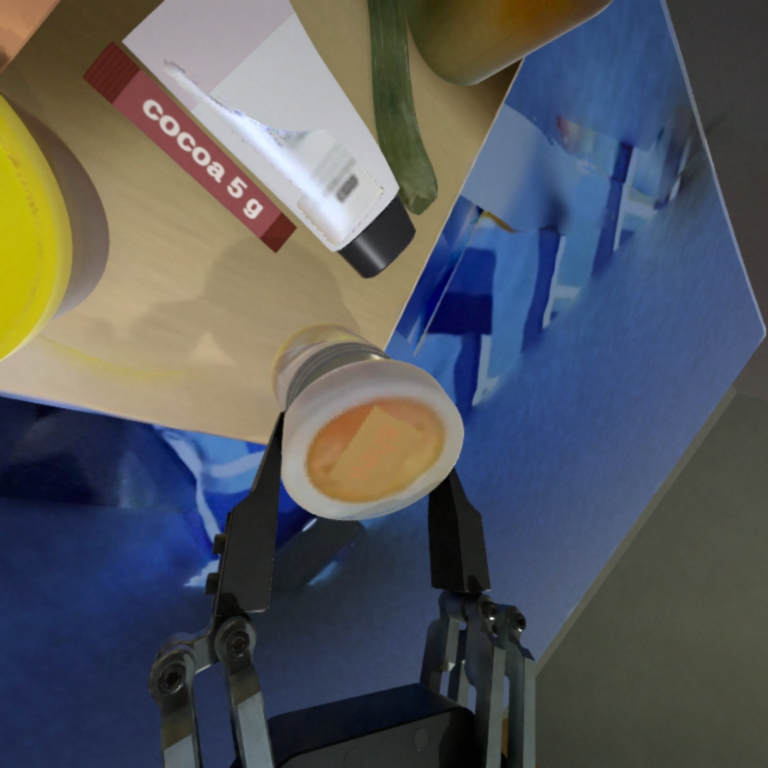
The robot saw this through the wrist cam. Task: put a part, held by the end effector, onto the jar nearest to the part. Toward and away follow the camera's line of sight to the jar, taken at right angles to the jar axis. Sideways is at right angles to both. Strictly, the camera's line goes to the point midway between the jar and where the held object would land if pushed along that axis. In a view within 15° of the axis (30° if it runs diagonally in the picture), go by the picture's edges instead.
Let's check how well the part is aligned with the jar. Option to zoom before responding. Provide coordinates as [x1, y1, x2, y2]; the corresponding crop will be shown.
[220, 250, 530, 560]
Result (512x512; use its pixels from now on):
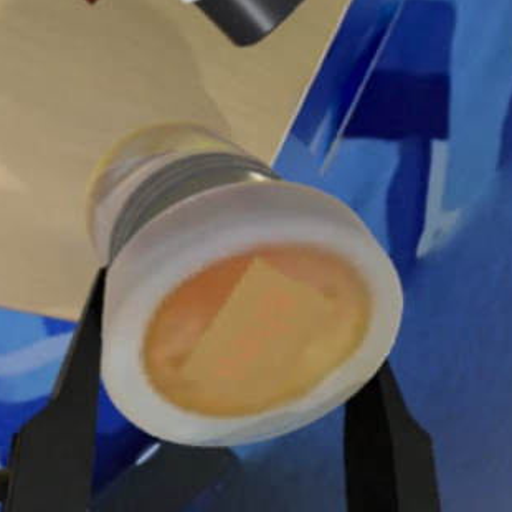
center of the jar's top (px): [223, 265]
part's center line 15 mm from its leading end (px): [261, 347]
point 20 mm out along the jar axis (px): [250, 297]
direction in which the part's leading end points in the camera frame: [-0.27, -0.54, 0.80]
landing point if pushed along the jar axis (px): [205, 253]
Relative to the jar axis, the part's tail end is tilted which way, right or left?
left
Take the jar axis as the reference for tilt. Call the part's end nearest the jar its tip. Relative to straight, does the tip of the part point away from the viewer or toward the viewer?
toward
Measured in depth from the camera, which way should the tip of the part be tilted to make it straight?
Away from the camera
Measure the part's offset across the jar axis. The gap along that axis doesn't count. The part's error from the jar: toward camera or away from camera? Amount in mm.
Toward camera, 7.1 mm.
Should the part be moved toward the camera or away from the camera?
away from the camera
